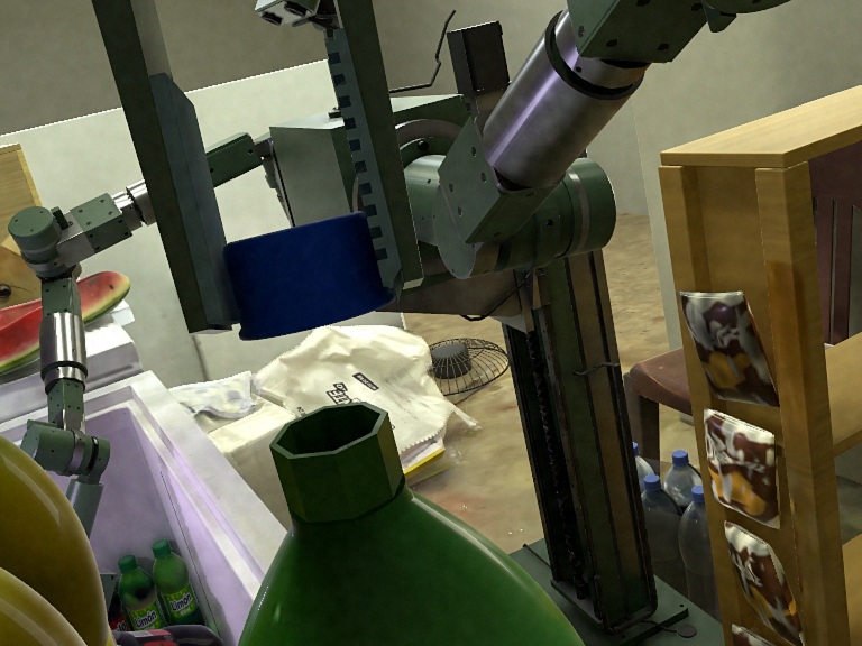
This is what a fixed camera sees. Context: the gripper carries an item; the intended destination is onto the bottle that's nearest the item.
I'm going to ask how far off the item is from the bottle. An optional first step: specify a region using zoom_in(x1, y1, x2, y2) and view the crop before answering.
zoom_in(190, 160, 530, 500)
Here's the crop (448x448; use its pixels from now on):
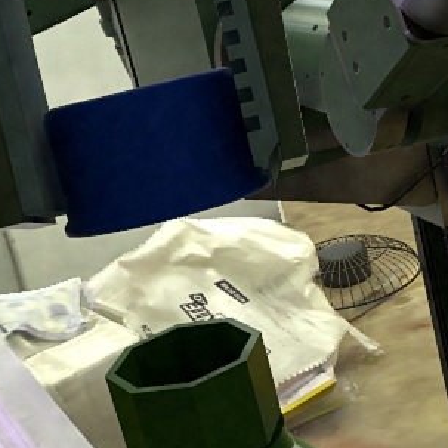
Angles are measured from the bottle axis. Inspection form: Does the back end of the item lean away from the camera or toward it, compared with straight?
The back end leans 10.2° away from the camera.
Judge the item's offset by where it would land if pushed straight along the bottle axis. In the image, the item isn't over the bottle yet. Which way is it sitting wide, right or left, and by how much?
Right, 3.9 mm
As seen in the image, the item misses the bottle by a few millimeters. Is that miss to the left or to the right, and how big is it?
To the right, 3.9 mm
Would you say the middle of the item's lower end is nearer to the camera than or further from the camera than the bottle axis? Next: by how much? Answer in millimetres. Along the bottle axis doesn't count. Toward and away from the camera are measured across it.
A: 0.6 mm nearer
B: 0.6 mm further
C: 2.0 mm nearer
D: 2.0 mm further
C
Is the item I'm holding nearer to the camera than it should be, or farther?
It's nearer than it should be.
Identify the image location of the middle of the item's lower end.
[170, 207]
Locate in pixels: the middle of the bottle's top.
[183, 353]
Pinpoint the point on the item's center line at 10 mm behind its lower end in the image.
[153, 143]
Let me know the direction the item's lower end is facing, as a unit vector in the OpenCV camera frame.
[0.23, 0.96, 0.14]
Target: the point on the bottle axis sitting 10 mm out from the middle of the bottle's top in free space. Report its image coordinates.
[167, 296]
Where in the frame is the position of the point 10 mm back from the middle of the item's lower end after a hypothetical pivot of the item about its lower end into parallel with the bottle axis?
[152, 145]
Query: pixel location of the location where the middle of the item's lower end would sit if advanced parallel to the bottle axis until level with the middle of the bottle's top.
[208, 351]
